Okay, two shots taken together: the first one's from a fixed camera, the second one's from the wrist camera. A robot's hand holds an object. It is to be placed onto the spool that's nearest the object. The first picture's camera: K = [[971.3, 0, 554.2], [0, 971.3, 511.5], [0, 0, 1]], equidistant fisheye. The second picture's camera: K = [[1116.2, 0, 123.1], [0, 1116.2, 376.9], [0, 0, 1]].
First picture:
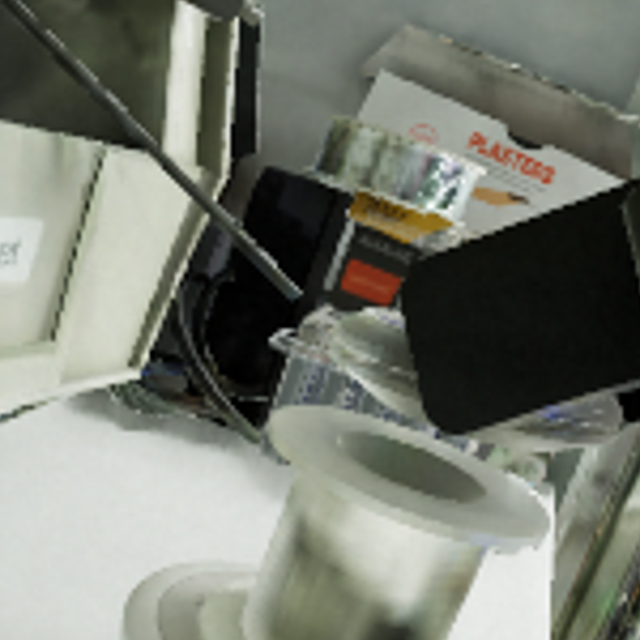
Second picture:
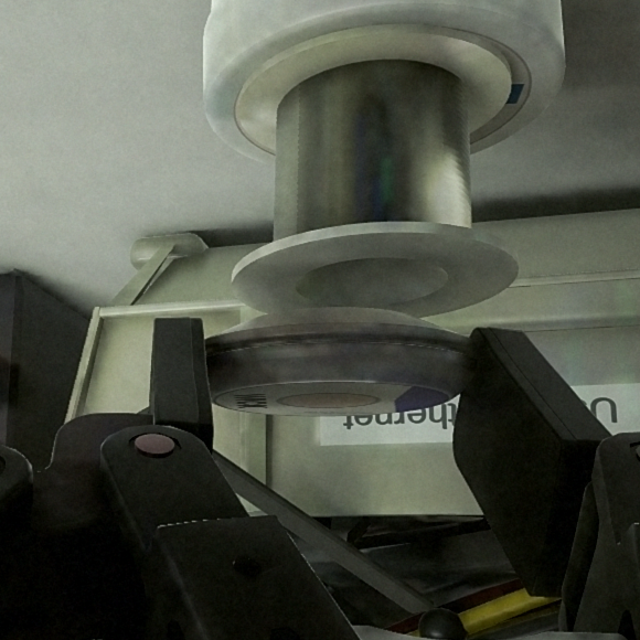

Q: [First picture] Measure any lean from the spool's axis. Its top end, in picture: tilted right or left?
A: left
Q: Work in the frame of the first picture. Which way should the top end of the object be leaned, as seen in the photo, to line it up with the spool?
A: Right
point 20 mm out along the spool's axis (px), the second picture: (372, 410)
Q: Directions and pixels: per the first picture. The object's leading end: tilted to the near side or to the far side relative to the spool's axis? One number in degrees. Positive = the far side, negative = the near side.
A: -1
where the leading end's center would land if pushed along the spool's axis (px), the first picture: (445, 468)
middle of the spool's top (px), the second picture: (371, 284)
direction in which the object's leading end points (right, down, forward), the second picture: [0.02, -0.99, 0.17]
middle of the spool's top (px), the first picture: (410, 463)
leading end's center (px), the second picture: (329, 327)
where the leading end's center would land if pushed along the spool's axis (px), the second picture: (329, 278)
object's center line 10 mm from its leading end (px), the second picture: (330, 392)
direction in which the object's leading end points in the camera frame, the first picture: [-0.31, 0.92, 0.23]
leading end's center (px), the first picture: (464, 419)
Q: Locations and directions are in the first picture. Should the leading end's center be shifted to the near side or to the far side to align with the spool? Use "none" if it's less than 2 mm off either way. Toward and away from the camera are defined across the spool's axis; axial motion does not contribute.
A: near side
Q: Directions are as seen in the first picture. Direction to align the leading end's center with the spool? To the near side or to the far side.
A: near side
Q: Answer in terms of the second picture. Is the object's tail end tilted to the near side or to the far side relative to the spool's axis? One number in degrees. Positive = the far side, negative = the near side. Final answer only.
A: 4
